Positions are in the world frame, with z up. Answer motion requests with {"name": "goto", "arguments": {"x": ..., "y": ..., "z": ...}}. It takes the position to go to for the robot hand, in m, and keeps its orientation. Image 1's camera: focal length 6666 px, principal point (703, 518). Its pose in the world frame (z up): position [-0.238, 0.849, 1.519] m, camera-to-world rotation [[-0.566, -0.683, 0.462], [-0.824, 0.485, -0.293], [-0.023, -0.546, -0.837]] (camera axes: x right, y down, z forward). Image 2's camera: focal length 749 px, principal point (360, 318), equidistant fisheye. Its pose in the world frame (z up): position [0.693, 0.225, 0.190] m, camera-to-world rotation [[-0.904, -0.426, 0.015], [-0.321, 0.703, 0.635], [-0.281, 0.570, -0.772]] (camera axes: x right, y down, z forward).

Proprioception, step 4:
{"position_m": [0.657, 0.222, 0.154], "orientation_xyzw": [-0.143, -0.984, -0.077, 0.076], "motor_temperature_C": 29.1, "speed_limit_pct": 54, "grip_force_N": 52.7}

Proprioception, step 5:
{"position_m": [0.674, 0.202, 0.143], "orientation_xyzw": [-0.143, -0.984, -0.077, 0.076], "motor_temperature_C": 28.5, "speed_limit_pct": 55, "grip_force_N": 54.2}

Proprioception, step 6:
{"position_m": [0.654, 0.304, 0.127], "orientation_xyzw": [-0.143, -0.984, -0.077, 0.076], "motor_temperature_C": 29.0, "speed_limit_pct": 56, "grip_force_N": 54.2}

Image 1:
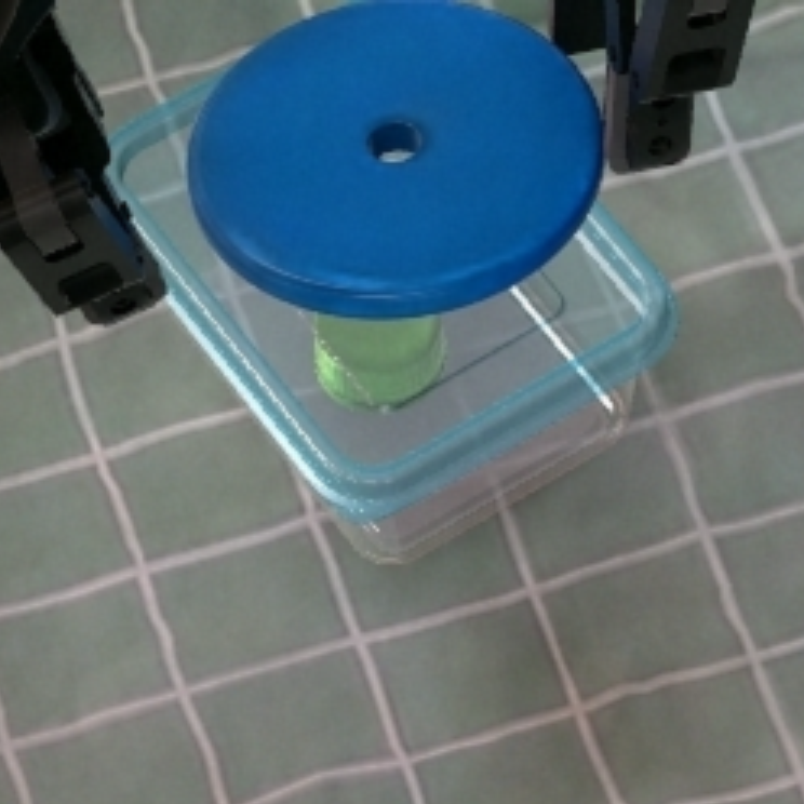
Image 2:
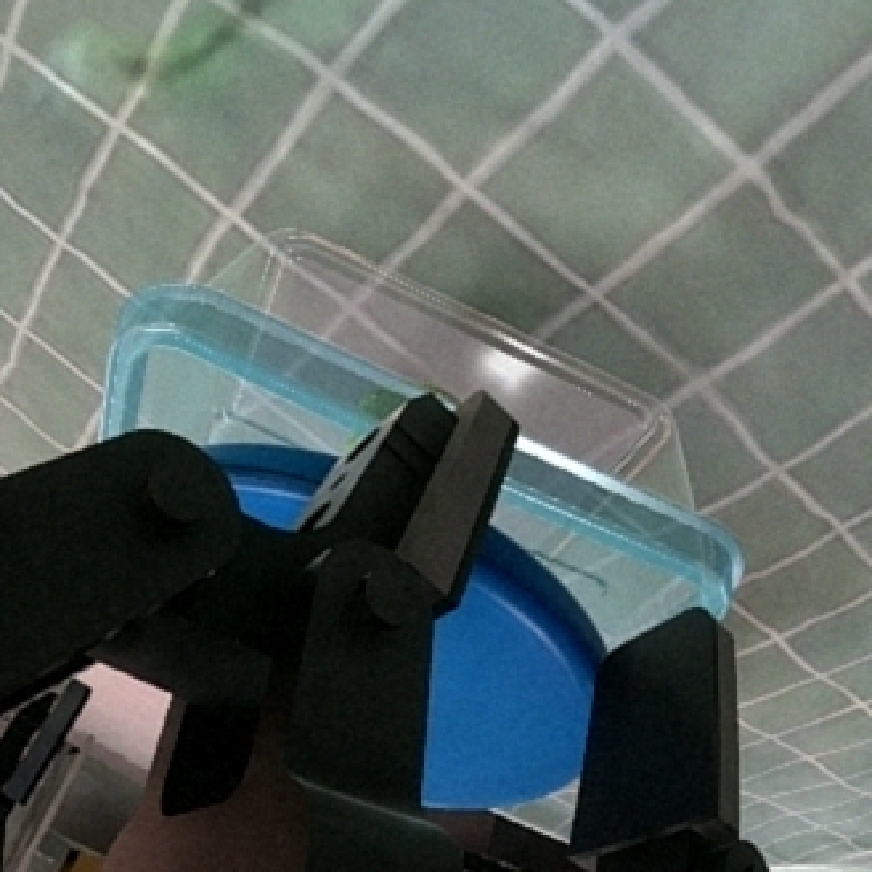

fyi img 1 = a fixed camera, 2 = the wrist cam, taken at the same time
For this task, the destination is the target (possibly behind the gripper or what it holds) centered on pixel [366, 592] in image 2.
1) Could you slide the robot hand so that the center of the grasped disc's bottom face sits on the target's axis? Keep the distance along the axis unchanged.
{"name": "goto", "arguments": {"x": 0.653, "y": 0.312, "z": 0.127}}
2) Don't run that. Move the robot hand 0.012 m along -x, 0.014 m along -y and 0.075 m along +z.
{"name": "goto", "arguments": {"x": 0.642, "y": 0.290, "z": 0.202}}
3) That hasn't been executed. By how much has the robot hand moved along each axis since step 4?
[-0.003, 0.082, -0.027]
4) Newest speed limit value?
56%
